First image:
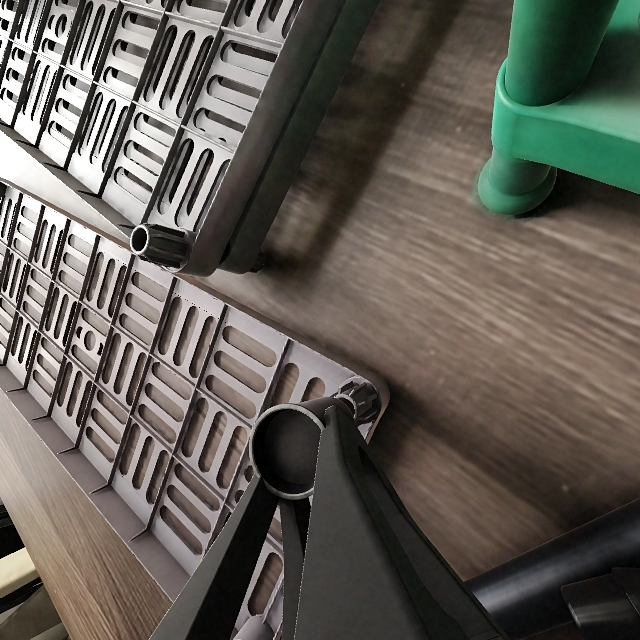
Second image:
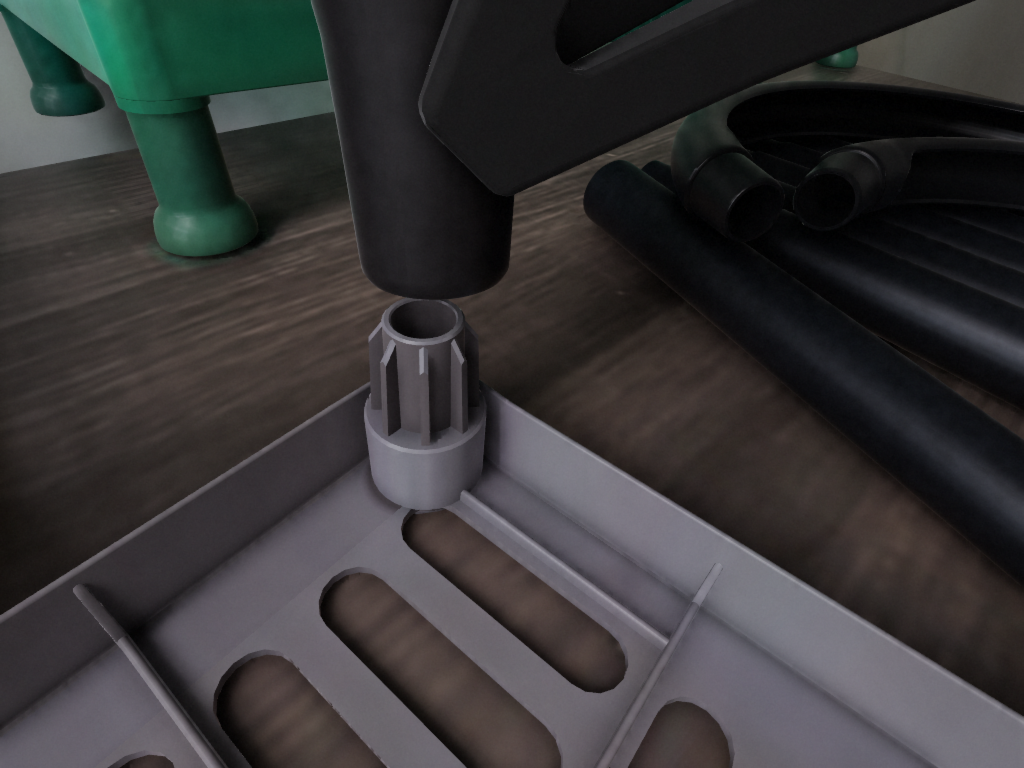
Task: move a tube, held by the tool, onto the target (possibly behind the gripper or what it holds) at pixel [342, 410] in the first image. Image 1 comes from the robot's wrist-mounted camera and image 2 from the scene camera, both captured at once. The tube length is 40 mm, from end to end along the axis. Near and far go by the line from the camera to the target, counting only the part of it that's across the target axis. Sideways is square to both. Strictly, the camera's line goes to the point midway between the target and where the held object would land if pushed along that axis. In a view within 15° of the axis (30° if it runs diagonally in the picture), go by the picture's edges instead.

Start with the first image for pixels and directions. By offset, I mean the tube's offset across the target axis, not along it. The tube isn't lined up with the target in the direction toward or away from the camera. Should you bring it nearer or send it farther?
Nearer

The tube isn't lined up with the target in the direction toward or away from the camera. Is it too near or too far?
Too far

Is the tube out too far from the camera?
Yes

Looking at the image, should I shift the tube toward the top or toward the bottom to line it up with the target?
Shift it toward the top of the image.

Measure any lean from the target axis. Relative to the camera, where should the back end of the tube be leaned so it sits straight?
Away from the camera
